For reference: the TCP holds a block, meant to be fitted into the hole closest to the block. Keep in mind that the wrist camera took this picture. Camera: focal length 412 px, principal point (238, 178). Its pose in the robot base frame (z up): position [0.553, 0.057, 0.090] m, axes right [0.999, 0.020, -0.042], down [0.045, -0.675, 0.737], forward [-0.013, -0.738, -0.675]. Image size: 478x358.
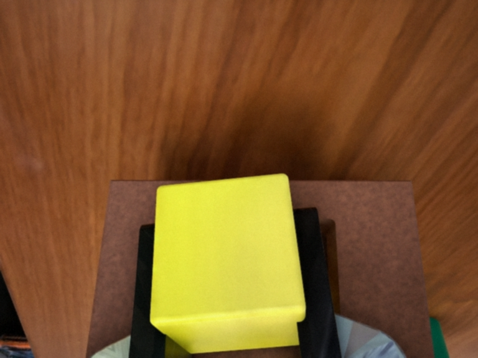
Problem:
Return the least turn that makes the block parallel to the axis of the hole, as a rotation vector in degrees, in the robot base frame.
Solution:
[12, 2, -3]

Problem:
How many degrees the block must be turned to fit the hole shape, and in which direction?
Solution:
5° clockwise

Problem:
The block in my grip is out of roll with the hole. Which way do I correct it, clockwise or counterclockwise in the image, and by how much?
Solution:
Clockwise, by 5°.

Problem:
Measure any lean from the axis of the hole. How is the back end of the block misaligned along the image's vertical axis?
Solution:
Tilted up

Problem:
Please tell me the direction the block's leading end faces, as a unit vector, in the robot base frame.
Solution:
[0.12, -0.98, -0.17]

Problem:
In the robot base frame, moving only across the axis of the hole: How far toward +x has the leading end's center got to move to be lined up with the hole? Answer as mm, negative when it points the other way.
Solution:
+9.6

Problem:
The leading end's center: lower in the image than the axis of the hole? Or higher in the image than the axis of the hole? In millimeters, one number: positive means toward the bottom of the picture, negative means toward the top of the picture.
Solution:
+3.2

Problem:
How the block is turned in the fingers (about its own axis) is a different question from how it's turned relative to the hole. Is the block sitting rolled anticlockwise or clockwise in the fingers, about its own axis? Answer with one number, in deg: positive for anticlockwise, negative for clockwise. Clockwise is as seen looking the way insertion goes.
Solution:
0

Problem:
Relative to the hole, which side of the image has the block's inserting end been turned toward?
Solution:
Right
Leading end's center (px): (241, 288)
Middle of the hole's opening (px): (278, 277)
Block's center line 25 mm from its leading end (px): (228, 249)
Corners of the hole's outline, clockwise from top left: (222, 217), (335, 218), (342, 344), (217, 341)
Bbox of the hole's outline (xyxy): [217, 217, 342, 344]
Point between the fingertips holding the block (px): (233, 230)
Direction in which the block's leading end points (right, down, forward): [0.11, 0.54, 0.83]
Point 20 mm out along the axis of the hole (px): (281, 266)

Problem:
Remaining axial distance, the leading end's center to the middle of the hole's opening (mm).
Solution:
Hard to tell when looking along the axis: about 0 to 10 mm. A look from the side would help.
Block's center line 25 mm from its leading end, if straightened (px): (234, 276)
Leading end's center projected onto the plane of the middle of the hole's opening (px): (242, 289)
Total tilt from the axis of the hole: 13°
